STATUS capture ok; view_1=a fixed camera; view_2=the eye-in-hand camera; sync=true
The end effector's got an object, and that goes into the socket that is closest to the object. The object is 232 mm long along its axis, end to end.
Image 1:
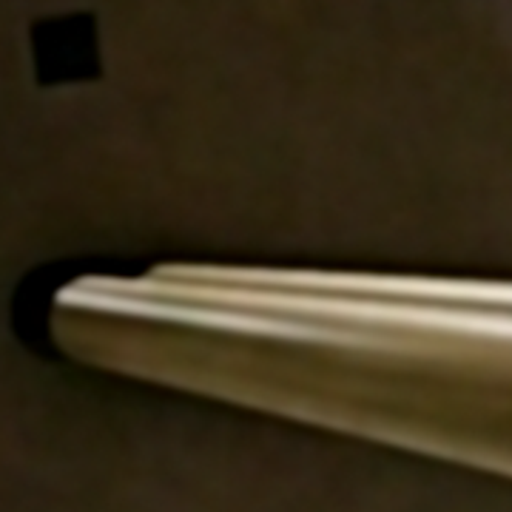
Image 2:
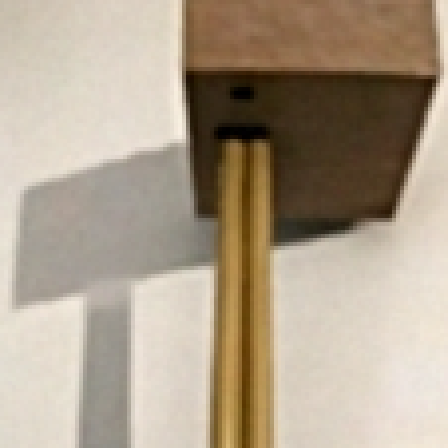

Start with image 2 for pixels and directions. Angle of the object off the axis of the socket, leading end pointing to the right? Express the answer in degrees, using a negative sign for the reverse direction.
0
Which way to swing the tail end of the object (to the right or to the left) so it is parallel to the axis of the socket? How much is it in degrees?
0°
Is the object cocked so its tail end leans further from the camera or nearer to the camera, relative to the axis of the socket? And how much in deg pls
Further, 1°
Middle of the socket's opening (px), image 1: (99, 305)
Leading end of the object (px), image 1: (124, 313)
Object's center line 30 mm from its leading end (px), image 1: (330, 344)
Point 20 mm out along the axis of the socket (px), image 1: (222, 314)
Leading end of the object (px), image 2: (244, 144)
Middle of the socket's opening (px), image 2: (241, 132)
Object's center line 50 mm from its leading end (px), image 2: (242, 361)
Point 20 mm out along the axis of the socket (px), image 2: (241, 213)
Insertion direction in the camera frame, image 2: [0.00, -0.98, 0.21]
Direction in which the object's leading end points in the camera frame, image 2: [0.01, -0.98, 0.19]
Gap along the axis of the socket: 2.5 mm
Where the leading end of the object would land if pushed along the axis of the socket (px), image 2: (244, 134)
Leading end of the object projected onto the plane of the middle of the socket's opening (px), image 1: (110, 312)
